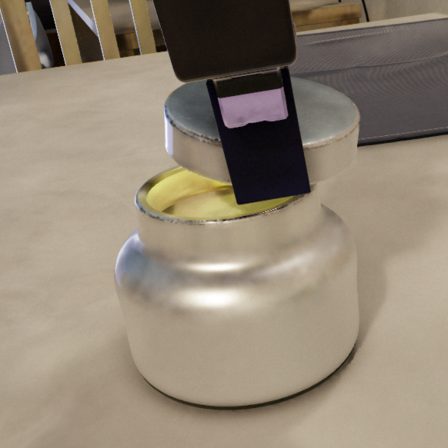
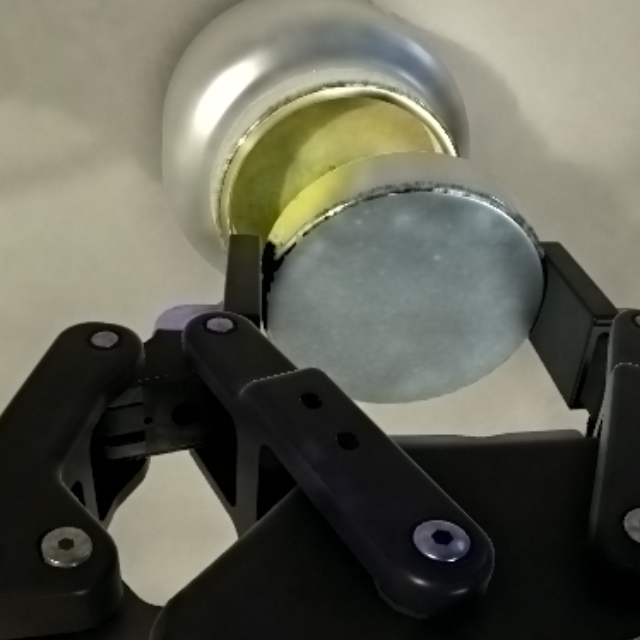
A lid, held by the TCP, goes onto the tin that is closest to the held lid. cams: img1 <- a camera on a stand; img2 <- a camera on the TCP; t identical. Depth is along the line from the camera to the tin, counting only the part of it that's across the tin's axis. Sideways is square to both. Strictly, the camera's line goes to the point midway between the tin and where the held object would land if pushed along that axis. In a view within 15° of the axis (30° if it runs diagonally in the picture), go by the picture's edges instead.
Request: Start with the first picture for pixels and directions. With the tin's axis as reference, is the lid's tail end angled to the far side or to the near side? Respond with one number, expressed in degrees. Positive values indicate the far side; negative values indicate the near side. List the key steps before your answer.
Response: Leading end at (262,142)
10 mm back along its center line: (263,114)
If it were straight, that would be at (258,113)
The difference has a component of 1.2 px to the near side
At about 0.83 px/mm, that's 1.2 / 0.83 = 1.4 mm
Its tail end leans asin(1.4 / 10) = 8° that way, so its leading end points to the far side
Answer: -8

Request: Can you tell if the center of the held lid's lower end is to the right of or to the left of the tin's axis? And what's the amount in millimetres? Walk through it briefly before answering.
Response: Leading end at (262,142), tin at (226,183)
Gap along the axis ≈ 8.6 mm
Pushed straight on, it lands at (264,167)
Its miss has a component of 40.0 px right
Scale that way ≈ 3.03 px/mm
Offset = 40.0 / 3.03 = 13.2 mm
Answer: Right, 13.2 mm

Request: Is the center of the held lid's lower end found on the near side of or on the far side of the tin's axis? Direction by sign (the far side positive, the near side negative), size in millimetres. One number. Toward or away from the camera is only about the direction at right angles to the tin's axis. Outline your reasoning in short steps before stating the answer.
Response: The first picture: leading end at (262,142), tin at (226,183)
The second picture: leading end at (400,271), tin at (344,206)
Let g be the gap along the axis, d the offset away from the first picture's camera, and s the offset to the right in the first picture
s ≈ 13.2 mm
In the first picture it looks 11.9 mm out along the axis: 0.94 g + 0.35 d - 0.01 s = 11.9
In the second picture it looks 4.5 mm across the axis (right is positive): 0.9 d - 0.44 s = 4.5
Solving: g = 8.5 mm, d = 11.5 mm
Answer: +11.5
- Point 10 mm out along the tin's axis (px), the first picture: (222,153)
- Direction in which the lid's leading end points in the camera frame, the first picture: [-0.07, 0.82, 0.57]
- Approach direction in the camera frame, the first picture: [0.07, 0.89, 0.46]
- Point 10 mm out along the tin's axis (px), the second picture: (355,227)
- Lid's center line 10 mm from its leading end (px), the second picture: (406,299)
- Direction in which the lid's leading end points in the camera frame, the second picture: [0.02, -0.54, 0.84]
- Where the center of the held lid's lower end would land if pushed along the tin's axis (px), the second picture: (389,252)

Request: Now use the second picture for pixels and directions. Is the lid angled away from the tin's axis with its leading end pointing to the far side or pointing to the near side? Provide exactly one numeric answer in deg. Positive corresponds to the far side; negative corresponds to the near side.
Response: -3

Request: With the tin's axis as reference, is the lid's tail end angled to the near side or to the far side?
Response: Far side
